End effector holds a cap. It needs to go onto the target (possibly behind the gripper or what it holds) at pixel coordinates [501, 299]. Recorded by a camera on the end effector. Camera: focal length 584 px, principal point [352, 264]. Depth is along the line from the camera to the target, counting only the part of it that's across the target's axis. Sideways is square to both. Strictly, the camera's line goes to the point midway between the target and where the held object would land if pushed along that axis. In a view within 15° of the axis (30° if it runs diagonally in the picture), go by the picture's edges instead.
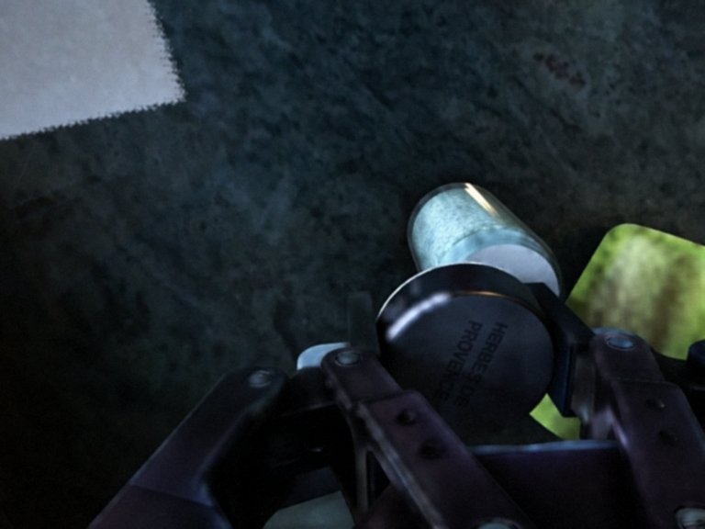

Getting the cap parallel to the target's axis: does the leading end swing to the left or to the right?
Left
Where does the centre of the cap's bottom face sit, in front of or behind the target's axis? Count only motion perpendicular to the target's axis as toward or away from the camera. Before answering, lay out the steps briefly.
Leading end at [456, 338], target at [501, 299]
Gap along the axis ≈ 31.3 mm
Pushed straight on, it lands at [438, 294]
Its miss has a component of 34.2 px toward the viewer
Scale that way ≈ 2.91 px/mm
Offset = 34.2 / 2.91 = 11.8 mm
Final answer: In front
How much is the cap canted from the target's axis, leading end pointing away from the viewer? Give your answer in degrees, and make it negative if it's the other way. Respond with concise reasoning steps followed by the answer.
If it were straight, the cap would be seen about 28° from end-on
It's seen about 34° from end-on
Its tail end leans 34 - 28 = 6° away from the viewer, so its leading end points toward the viewer
Final answer: -6
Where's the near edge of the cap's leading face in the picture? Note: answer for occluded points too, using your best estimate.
[417, 272]
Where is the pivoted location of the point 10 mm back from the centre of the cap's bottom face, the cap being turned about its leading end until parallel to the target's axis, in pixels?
[464, 355]
